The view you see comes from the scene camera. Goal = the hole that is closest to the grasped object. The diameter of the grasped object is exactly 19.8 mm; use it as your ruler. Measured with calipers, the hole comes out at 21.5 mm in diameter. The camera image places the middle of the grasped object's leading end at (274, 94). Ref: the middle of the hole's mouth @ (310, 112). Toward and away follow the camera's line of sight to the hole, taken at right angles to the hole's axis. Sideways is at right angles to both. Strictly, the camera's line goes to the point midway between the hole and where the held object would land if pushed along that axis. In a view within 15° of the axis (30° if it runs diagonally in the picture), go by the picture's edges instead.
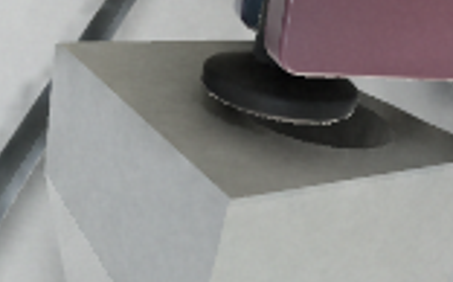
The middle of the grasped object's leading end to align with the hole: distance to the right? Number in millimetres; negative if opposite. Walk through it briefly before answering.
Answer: Leading end at (274, 94), hole at (310, 112)
Gap along the axis ≈ 2.7 mm
Pushed straight in, it lands at (269, 113)
Its miss has a component of 38.8 px to the left
Scale that way ≈ 7.68 px/mm
Offset = 38.8 / 7.68 = 5.1 mm
Answer: 5.1
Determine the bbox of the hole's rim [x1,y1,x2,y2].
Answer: [232, 83, 394, 149]
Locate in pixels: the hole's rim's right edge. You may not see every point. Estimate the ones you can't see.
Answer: (394, 132)
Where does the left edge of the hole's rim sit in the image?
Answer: (232, 93)
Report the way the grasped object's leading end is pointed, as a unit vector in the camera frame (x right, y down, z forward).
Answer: [-0.11, 0.92, 0.37]
